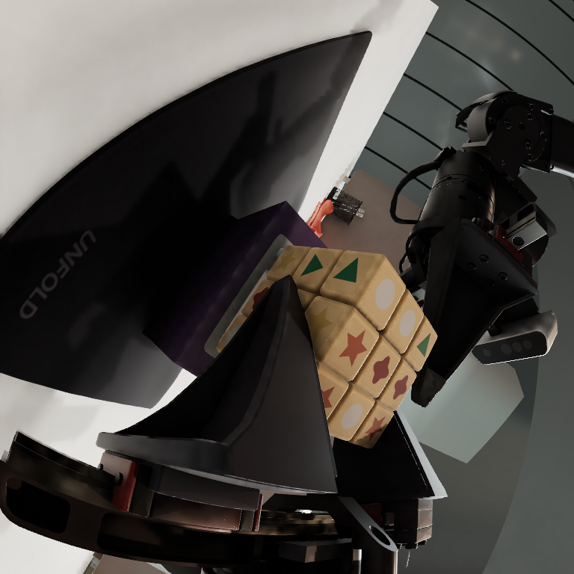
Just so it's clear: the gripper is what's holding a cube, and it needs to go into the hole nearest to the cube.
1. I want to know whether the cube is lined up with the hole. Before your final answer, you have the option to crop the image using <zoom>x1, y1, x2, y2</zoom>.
<zoom>170, 190, 480, 500</zoom>
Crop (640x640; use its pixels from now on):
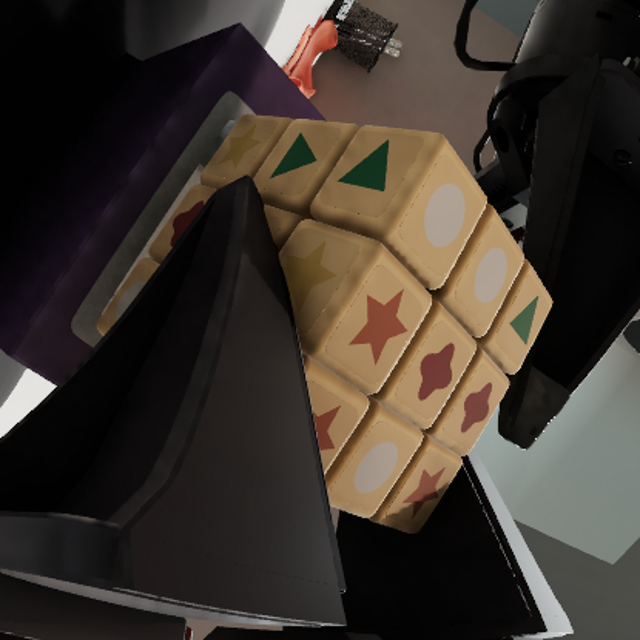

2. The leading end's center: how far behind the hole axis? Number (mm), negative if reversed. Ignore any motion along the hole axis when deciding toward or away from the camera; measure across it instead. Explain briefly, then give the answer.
Leading end at (251, 280), hole at (249, 282)
Gap along the axis ≈ 7.1 mm
Pushed straight in, it lands at (234, 277)
Its miss has a component of 15.2 px toward the viewer
Scale that way ≈ 3.18 px/mm
Offset = 15.2 / 3.18 = 4.8 mm
Final answer: -4.8

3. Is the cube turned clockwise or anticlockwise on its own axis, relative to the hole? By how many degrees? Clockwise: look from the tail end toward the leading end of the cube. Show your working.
Across its leading end, its midline runs from (184, 379) to (315, 184)
Matched to the hole, that would run from (180, 376) to (319, 187)
So it's rolled about 3° anticlockwise
Final answer: 3° anticlockwise

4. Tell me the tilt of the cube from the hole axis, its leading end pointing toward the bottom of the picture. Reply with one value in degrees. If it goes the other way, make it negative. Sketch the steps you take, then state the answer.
Leading end at (251, 280)
50 mm back along its center line: (403, 356)
If it were straight, that would be at (422, 310)
The difference has a component of 48.6 px toward the bottom of the picture
At about 5.61 px/mm, that's 48.6 / 5.61 = 8.7 mm
Its tail end leans asin(8.7 / 50) = 10° that way, so its leading end points toward the top of the picture
Final answer: -10

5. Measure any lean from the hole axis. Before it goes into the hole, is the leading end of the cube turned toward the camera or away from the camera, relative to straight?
away

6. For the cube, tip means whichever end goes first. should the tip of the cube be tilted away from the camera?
no
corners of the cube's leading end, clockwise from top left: (241, 110), (375, 244), (260, 420), (91, 324)
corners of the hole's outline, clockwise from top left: (232, 115), (360, 251), (264, 431), (95, 321)
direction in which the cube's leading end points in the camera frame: [-0.52, -0.17, 0.84]
